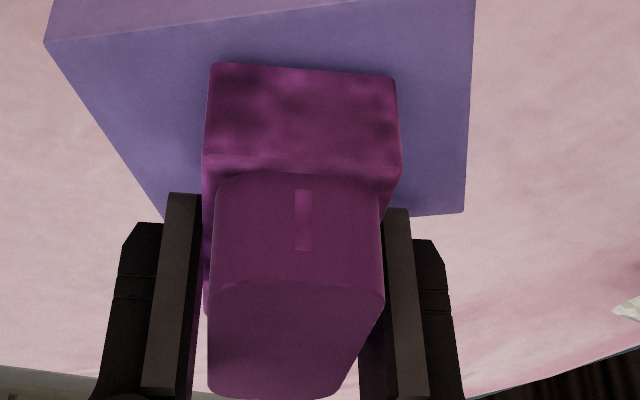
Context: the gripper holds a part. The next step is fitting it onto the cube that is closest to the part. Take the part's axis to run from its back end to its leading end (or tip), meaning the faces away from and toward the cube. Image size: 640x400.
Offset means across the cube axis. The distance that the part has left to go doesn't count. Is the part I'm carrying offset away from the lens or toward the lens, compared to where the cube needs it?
It's offset away from the lens.
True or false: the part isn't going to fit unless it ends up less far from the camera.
True
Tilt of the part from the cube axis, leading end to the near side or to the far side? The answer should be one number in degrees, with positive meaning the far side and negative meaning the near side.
+2
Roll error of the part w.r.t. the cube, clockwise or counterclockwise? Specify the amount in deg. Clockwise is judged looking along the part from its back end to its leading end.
clockwise, 17 degrees
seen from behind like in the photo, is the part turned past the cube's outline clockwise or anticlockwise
clockwise
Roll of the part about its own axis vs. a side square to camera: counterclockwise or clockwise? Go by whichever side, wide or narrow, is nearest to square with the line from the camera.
clockwise
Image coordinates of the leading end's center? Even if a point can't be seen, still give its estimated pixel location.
(286, 175)
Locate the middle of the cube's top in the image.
(288, 145)
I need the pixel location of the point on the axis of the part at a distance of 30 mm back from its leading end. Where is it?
(284, 314)
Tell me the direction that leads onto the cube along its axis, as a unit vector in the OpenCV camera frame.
[-0.01, -0.86, 0.51]
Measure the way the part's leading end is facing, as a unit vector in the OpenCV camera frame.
[-0.01, -0.85, 0.53]
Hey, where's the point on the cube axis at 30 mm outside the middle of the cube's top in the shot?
(285, 287)
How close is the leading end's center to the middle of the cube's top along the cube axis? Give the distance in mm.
2.8 mm
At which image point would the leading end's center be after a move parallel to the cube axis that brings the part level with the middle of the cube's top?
(286, 163)
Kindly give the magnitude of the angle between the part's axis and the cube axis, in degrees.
2 degrees
